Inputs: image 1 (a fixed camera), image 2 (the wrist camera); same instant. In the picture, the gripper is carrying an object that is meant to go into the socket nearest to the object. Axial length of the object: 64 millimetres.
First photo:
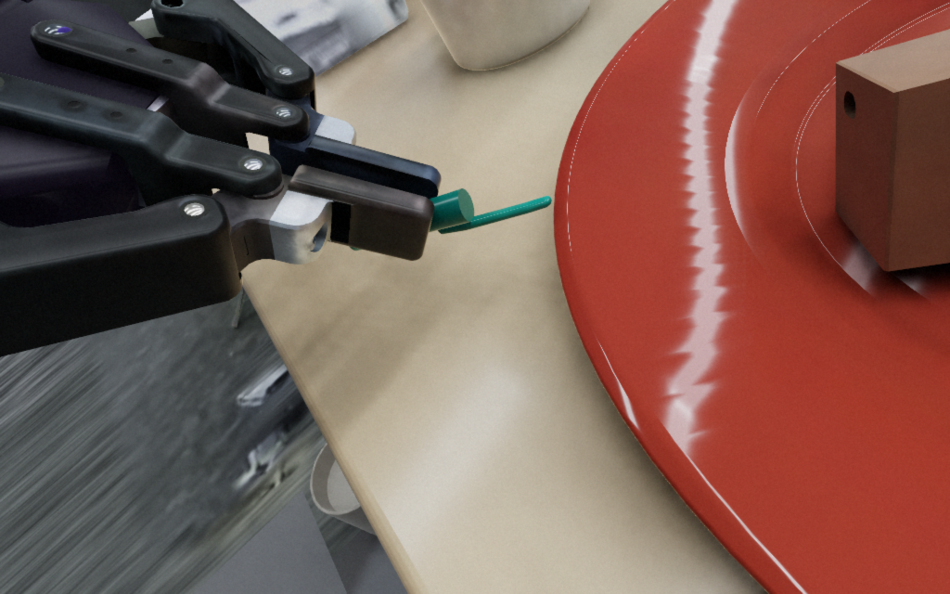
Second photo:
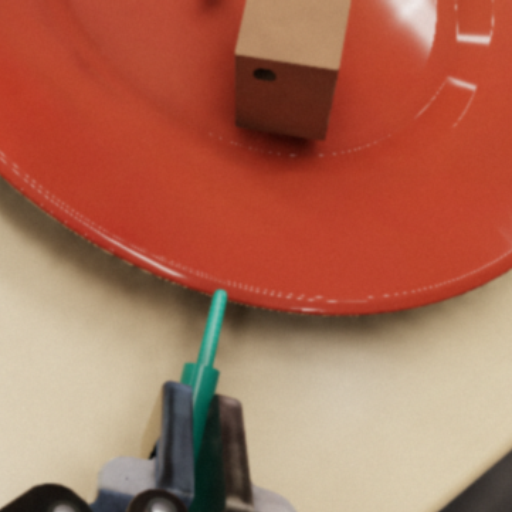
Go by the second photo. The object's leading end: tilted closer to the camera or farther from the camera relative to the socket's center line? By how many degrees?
closer, 2°
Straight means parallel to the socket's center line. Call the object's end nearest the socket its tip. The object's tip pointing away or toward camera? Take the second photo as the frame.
toward
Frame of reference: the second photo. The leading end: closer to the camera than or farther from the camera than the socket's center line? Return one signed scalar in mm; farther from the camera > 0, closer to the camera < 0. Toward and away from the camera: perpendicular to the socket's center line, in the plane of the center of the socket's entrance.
+4.8
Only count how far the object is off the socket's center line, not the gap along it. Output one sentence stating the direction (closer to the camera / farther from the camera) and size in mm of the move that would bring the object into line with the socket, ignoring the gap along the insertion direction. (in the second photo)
Move it 4.8 mm closer to the camera.
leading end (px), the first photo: (551,200)
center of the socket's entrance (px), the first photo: (849,104)
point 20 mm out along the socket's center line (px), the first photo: (740,133)
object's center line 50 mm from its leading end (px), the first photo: (395,242)
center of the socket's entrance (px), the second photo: (264,74)
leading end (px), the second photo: (221,290)
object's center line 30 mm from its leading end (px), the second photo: (196,400)
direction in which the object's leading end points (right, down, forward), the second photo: [0.21, -0.94, 0.26]
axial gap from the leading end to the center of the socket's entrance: 64.5 mm
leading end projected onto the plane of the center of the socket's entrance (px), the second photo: (264,85)
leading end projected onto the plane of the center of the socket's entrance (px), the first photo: (849,127)
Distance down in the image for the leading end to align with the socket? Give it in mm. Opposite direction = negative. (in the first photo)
-4.6
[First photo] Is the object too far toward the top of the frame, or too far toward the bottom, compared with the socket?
Too far toward the bottom
